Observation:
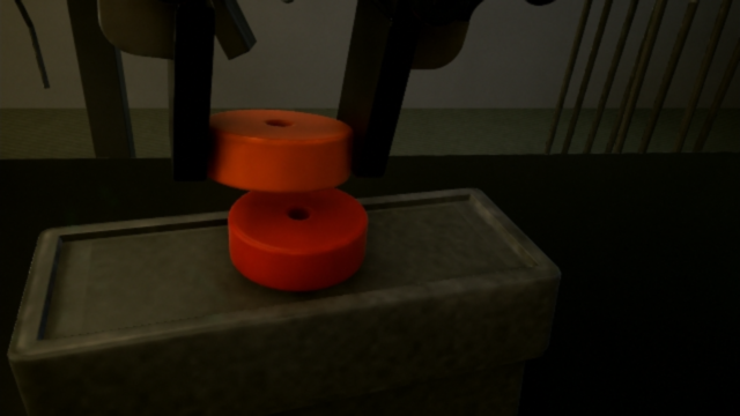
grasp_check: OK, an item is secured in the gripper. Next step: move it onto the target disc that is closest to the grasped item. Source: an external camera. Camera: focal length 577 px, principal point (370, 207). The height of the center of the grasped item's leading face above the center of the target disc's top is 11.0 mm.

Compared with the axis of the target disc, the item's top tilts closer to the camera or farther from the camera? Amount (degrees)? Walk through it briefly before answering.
If it were straight, the item would be seen about 63° from end-on
It's seen about 74° from end-on
Its top leans 74 - 63 = 11° farther from the camera, so its bottom points closer to the camera
Answer: farther, 11°
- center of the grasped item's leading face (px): (277, 171)
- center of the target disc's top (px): (299, 212)
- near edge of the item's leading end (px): (276, 195)
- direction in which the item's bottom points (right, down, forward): [-0.09, 0.94, 0.33]
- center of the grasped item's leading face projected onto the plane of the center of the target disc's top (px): (278, 212)
